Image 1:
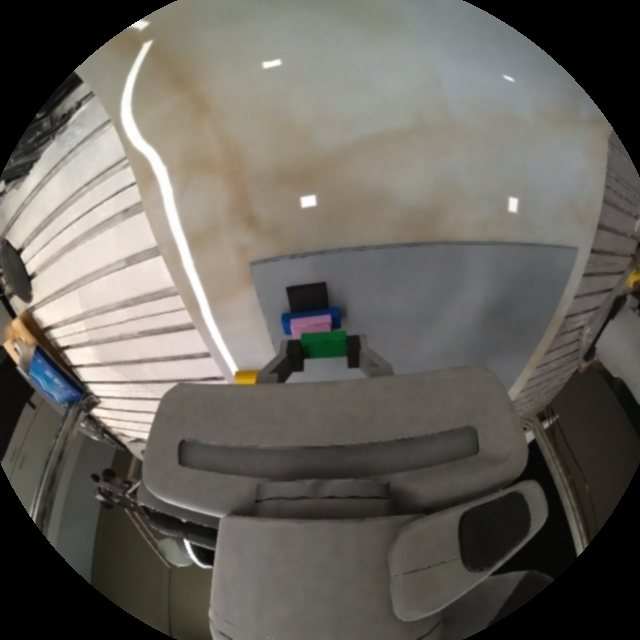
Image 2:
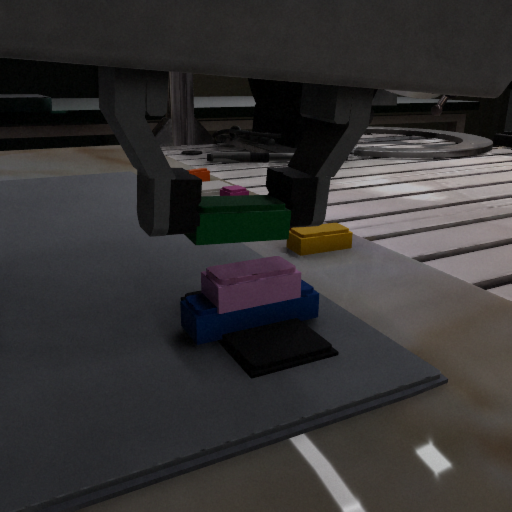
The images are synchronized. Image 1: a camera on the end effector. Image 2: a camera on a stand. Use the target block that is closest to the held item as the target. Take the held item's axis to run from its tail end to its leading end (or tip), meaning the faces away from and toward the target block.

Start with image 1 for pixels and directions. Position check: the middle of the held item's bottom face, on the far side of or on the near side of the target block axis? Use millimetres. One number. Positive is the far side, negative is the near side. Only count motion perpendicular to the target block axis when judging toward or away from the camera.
-5.4

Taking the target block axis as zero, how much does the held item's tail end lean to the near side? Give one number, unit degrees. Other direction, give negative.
1.1

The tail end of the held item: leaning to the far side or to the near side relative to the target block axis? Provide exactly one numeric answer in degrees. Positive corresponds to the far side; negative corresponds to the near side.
-1.1

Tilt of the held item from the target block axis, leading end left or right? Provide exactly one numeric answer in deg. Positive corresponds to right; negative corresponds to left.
3.7

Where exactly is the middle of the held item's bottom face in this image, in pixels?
(324, 340)

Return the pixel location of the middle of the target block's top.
(312, 333)

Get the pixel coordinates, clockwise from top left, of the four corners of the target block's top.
(291, 329), (330, 324), (331, 338), (294, 342)

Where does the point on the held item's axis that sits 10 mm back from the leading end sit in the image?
(324, 349)

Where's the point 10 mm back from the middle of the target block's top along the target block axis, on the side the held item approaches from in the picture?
(312, 342)

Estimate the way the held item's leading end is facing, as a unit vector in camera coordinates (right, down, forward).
[0.00, -0.61, 0.80]

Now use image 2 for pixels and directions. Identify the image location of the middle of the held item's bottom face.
(234, 234)

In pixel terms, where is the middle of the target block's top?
(251, 266)

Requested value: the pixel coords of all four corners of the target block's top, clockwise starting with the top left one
(204, 266), (278, 254), (298, 266), (220, 280)

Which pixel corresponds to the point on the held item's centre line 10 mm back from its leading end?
(236, 205)

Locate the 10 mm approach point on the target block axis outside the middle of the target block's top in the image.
(251, 239)

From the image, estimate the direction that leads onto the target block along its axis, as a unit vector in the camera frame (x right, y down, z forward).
[-0.01, 0.94, 0.33]

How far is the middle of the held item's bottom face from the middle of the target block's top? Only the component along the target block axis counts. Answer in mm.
14.2 mm

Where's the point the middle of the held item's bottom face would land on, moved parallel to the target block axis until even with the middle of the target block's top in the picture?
(234, 275)

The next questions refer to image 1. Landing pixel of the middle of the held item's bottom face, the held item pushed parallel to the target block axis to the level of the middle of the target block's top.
(322, 327)

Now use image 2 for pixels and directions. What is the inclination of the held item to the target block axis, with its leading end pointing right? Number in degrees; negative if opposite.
-3.8

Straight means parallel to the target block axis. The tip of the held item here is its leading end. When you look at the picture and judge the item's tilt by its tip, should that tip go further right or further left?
The tip should go further right.
